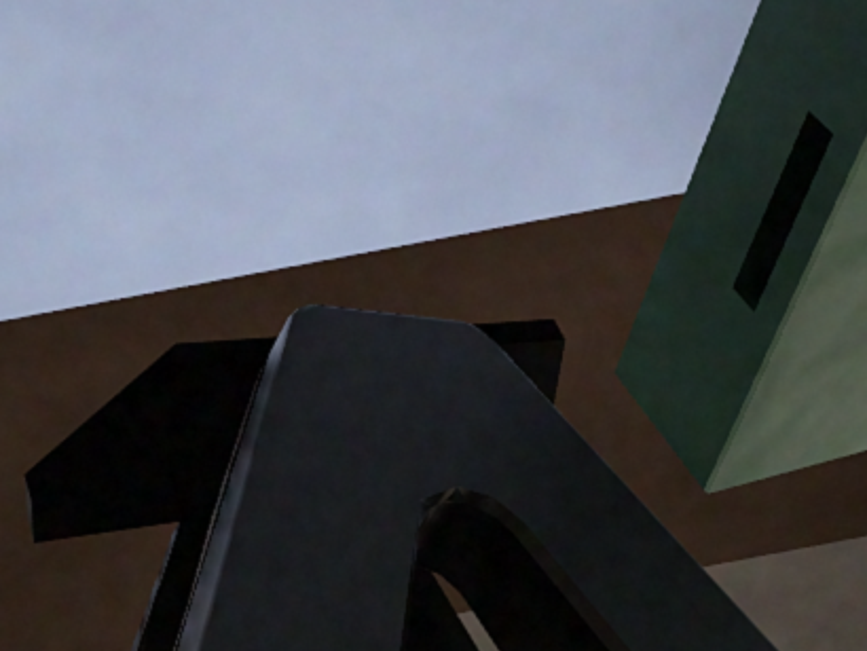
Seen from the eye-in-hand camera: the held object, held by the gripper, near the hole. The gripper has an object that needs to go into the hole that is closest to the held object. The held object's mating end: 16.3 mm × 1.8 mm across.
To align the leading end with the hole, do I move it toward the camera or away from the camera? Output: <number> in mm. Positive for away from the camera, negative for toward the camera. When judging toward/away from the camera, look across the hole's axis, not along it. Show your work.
Leading end at (558,380), hole at (780,214)
Gap along the axis ≈ 20.2 mm
Pushed straight in, it lands at (776,332)
Its miss has a component of 30.7 px away from the camera
Scale that way ≈ 8.79 px/mm
Offset = 30.7 / 8.79 = 3.5 mm
Answer: -3.5
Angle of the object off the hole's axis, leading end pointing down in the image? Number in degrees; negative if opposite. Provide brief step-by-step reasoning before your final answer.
Leading end at (558,380)
30 mm back along its center line: (148,460)
If it were straight, that would be at (155,468)
The difference has a component of 8.3 px up in the image
At about 16.59 px/mm, that's 8.3 / 16.59 = 0.5 mm
Its rear end leans asin(0.5 / 30) = 1° that way, so its leading end points down in the image
Answer: +1
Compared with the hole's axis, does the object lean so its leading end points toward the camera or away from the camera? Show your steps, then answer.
If it were straight, the object would be seen about 57° from end-on
It's seen about 60° from end-on
Its rear end leans 60 - 57 = 3° away from the camera, so its leading end points toward the camera
Answer: toward
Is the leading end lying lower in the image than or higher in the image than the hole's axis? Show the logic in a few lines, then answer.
Leading end at (558,380), hole at (780,214)
Gap along the axis ≈ 20.2 mm
Pushed straight in, it lands at (776,332)
Its miss has a component of 115.5 px down in the image
Scale that way ≈ 13.38 px/mm
Offset = 115.5 / 13.38 = 8.6 mm
Answer: lower
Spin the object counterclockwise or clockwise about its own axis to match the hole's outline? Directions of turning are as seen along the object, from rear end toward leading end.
counterclockwise
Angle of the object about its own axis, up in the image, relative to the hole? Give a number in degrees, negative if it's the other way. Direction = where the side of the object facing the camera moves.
-8
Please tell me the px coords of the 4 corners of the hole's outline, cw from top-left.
(808,110), (833,134), (754,312), (732,287)
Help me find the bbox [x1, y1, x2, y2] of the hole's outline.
[732, 110, 833, 312]
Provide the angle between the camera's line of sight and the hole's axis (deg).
49
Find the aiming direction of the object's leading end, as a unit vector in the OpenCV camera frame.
[0.89, -0.08, 0.44]
